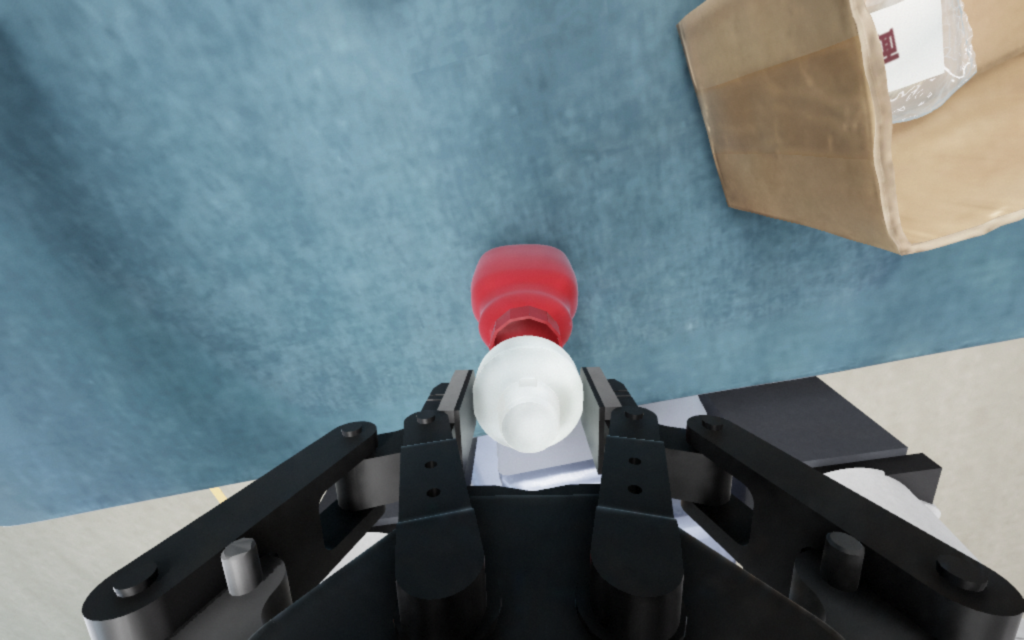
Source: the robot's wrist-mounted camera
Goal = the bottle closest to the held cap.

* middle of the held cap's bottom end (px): (527, 385)
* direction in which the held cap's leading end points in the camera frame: [0.02, -0.23, 0.97]
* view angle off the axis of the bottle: 27 degrees
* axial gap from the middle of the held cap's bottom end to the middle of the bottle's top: 34.2 mm
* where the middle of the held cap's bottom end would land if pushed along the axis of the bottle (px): (525, 346)
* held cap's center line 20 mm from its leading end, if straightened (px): (528, 415)

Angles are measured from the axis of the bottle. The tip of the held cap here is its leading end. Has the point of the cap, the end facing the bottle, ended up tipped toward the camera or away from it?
Away from it

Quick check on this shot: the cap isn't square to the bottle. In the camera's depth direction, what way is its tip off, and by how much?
Away from the camera, 10°

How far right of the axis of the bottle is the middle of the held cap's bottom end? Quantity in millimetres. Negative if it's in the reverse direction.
-0.2

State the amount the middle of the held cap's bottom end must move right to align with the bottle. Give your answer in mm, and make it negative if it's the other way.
0.2

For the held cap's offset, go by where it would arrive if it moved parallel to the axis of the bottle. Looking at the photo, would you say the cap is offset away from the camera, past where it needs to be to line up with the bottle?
No

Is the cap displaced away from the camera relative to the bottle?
No
